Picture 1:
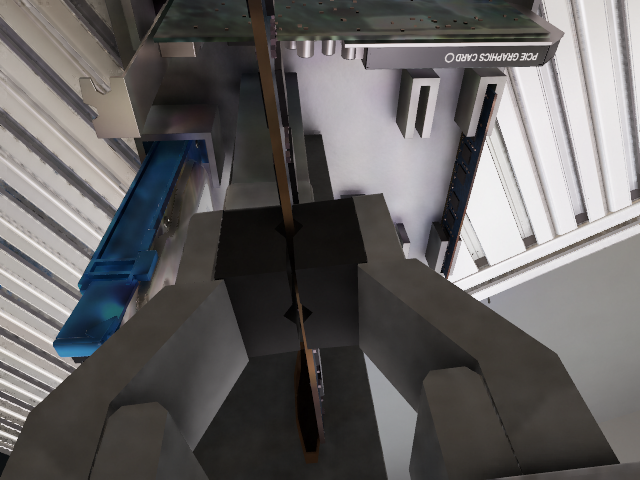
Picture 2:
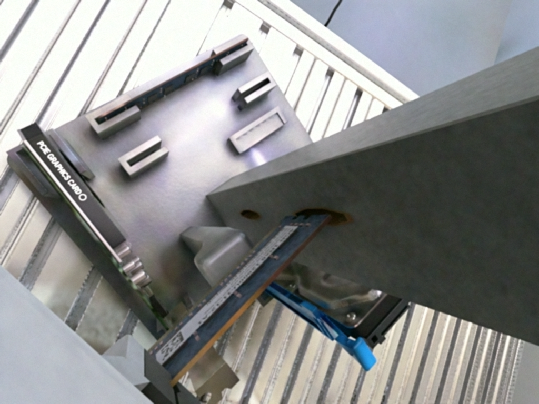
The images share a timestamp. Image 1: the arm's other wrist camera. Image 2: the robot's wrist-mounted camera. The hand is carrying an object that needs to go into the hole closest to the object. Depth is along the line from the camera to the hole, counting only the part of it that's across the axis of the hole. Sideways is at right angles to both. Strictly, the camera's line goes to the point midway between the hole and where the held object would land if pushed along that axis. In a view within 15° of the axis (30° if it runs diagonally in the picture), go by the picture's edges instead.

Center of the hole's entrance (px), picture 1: (307, 395)
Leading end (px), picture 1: (318, 391)
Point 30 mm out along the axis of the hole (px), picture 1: (307, 331)
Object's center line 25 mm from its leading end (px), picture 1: (311, 340)
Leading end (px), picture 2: (306, 216)
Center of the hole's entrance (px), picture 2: (317, 216)
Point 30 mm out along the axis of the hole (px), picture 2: (251, 270)
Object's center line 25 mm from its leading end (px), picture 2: (254, 268)
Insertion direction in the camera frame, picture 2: [0.76, -0.57, 0.31]
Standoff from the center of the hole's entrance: 4.3 mm
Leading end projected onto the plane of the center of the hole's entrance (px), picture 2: (315, 209)
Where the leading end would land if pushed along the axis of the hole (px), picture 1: (318, 399)
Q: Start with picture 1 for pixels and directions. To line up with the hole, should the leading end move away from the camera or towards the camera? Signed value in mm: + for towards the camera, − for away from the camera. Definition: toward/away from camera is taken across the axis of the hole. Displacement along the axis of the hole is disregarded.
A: -1.2
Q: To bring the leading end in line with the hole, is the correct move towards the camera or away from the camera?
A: Away
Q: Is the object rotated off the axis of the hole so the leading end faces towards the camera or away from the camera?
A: Away
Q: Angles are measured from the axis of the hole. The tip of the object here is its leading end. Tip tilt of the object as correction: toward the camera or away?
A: As correction, the tip should be tilted 3° toward the camera.
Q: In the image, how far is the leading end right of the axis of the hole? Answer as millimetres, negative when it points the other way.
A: 3.1
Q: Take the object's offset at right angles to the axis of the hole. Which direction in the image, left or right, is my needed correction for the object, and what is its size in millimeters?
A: Left, 3.1 mm
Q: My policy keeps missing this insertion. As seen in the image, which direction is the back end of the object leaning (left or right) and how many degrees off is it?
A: Left, 5 degrees
